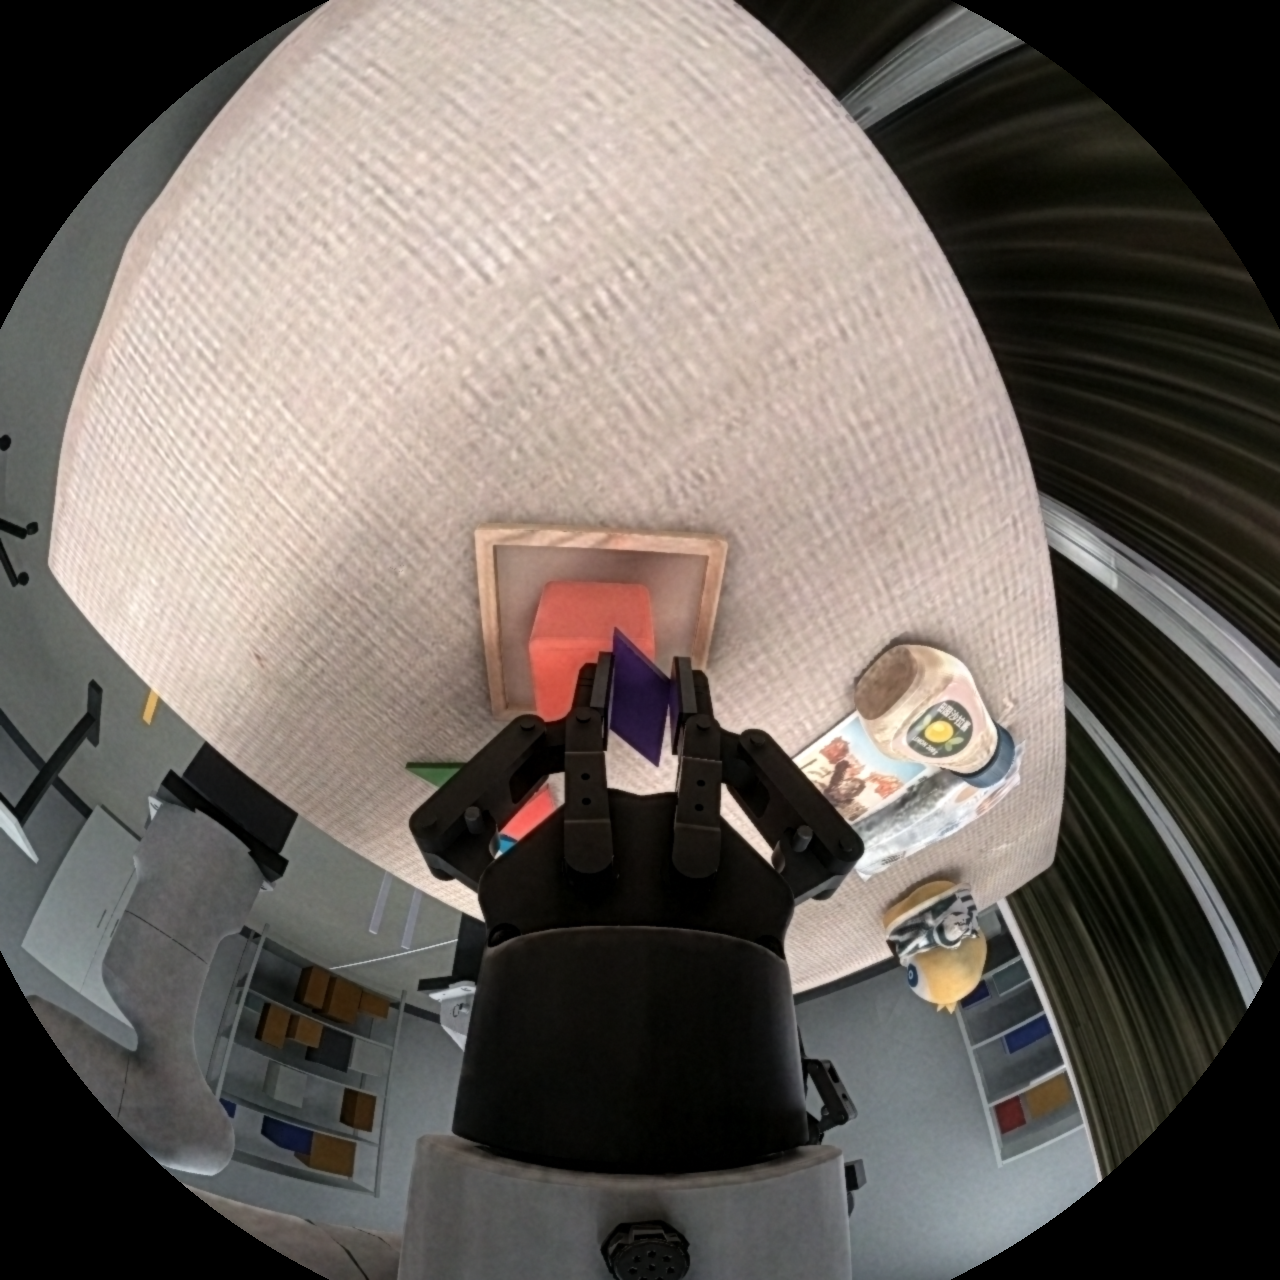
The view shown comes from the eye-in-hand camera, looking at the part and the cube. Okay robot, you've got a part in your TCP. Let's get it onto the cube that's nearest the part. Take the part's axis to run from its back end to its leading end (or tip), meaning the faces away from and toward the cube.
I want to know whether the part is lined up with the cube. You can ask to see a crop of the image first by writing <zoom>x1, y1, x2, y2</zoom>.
<zoom>470, 540, 790, 860</zoom>
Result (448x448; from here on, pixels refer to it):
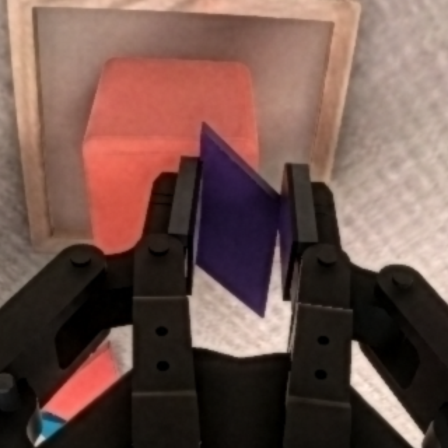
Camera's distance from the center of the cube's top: 21.8 cm
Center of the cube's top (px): [171, 212]
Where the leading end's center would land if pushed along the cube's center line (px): [236, 220]
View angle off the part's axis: 41 degrees
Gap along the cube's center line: 2 mm
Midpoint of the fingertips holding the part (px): [241, 198]

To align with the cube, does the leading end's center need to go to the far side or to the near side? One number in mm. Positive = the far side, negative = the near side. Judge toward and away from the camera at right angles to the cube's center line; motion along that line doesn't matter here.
-3

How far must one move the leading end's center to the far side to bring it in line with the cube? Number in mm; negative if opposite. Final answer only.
-3

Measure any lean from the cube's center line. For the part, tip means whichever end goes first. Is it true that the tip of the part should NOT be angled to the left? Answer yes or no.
no

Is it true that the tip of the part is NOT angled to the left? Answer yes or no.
yes
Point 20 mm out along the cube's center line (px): [168, 255]

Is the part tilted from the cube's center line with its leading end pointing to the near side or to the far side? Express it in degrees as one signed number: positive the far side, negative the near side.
0
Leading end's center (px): [236, 224]
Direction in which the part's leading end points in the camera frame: [0.01, -0.55, 0.83]
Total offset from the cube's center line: 21 mm
